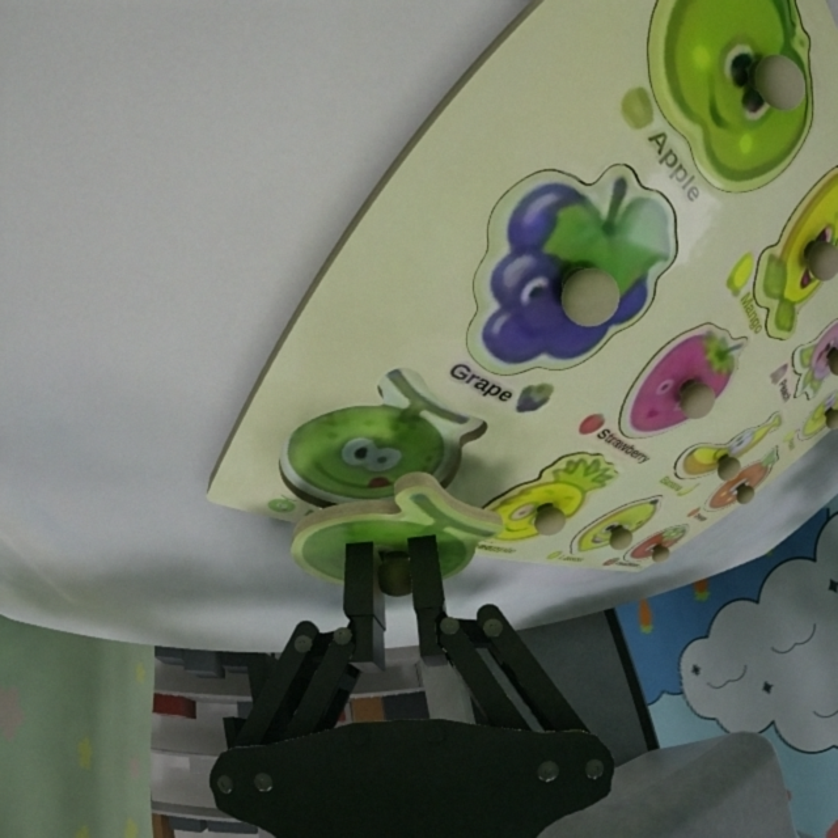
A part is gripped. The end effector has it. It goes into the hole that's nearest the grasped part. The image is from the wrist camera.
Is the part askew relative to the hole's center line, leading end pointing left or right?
right

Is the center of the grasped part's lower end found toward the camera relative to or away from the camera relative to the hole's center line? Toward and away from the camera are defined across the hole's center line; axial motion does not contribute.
away

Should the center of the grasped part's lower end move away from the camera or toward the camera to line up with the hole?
toward

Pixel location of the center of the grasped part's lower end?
x=394, y=538

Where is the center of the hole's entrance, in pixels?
x=382, y=457

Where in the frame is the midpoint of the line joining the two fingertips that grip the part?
x=395, y=549

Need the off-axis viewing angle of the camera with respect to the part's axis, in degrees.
63 deg

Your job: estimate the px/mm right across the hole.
3.5

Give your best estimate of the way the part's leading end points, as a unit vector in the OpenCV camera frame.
[-0.08, -0.73, 0.68]

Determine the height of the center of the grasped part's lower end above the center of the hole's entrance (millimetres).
19.9 mm

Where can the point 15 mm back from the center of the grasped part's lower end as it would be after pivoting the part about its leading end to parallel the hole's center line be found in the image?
x=402, y=587

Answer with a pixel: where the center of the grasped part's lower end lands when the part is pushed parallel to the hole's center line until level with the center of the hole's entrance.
x=385, y=480

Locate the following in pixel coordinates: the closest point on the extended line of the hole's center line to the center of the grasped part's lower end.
x=391, y=517
